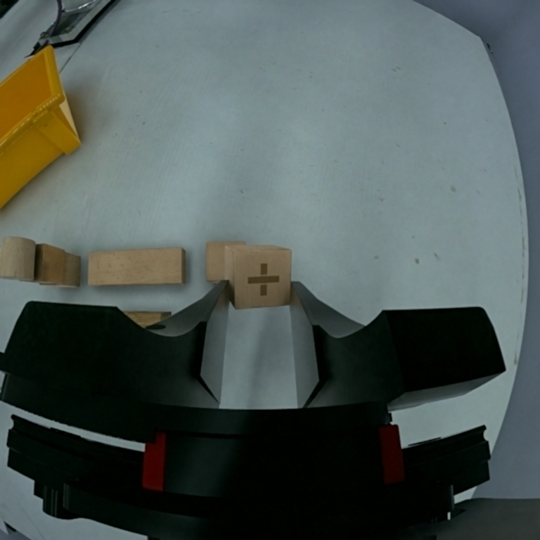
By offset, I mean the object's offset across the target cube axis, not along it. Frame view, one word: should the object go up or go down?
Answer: up
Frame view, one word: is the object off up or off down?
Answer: down
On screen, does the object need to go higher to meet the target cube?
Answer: Yes
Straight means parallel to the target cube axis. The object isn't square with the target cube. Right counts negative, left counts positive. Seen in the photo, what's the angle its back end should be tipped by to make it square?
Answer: 14°
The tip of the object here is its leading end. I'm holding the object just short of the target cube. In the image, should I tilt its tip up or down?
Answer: Down
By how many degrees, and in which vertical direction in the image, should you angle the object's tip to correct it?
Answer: 16° down
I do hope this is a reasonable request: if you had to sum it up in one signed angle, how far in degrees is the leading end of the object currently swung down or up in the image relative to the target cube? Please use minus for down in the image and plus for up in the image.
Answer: +16°
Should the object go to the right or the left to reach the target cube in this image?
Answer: The left
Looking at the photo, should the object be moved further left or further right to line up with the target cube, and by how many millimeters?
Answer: Further left, 17.6 mm
